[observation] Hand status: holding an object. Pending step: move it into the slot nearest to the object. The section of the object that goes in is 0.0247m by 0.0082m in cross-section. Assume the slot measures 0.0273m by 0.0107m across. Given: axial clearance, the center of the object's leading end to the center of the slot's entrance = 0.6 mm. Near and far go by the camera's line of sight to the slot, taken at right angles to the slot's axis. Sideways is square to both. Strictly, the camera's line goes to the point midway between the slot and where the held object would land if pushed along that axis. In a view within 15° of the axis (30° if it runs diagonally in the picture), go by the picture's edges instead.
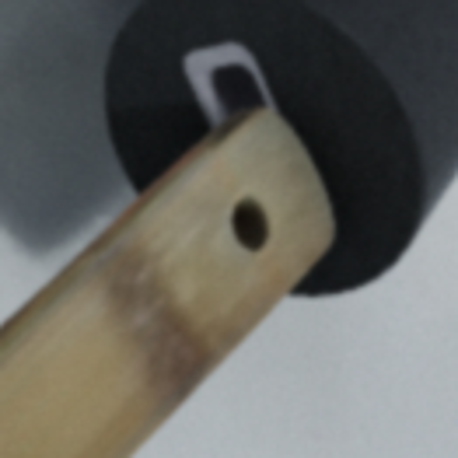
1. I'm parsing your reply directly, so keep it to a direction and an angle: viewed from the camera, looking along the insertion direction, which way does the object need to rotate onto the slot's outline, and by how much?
clockwise 5°

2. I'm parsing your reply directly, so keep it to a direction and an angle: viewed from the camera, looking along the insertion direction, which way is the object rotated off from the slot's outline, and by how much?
counterclockwise 5°

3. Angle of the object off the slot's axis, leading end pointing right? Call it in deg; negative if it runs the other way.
4

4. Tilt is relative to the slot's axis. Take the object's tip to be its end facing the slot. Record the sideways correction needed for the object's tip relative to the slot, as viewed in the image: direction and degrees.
Left, 4°

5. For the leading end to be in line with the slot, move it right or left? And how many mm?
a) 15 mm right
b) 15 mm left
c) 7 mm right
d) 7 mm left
d

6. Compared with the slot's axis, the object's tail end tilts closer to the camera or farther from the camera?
Farther

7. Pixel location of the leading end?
(297, 162)

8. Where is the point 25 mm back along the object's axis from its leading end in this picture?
(209, 248)

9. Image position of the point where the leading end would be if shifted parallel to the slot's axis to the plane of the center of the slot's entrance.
(298, 160)
